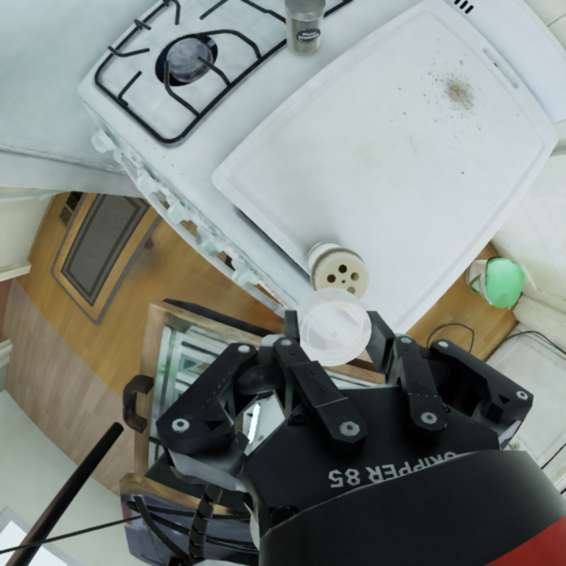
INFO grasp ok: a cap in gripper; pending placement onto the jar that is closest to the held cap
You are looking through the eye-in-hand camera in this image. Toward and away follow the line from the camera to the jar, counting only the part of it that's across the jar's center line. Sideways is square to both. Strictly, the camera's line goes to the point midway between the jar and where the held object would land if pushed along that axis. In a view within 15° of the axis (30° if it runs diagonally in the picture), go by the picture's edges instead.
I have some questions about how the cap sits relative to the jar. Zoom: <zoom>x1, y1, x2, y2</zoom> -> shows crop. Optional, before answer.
<zoom>250, 200, 430, 380</zoom>
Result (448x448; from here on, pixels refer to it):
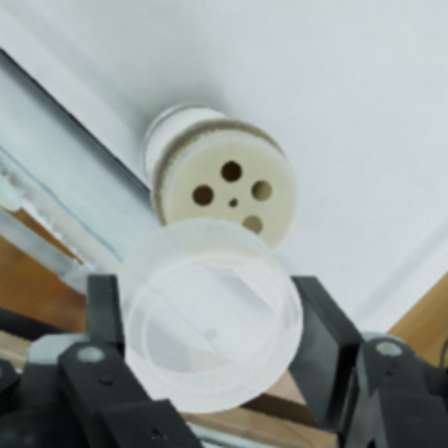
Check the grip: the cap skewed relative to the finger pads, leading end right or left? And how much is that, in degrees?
0 degrees
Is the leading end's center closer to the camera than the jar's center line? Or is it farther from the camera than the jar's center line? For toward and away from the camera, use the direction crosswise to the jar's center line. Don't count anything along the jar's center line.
Farther
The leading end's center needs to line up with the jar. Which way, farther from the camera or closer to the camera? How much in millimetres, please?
9.9 mm closer
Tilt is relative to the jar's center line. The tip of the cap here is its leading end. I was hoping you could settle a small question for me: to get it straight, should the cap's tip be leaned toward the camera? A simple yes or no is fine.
No
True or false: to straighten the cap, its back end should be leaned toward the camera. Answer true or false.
true
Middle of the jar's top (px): [233, 203]
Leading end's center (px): [198, 301]
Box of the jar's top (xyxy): [165, 133, 299, 268]
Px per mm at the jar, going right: 3.5
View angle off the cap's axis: 28 degrees
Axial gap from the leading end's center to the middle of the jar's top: 28.1 mm
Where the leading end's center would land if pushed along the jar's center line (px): [186, 267]
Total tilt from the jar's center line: 6 degrees
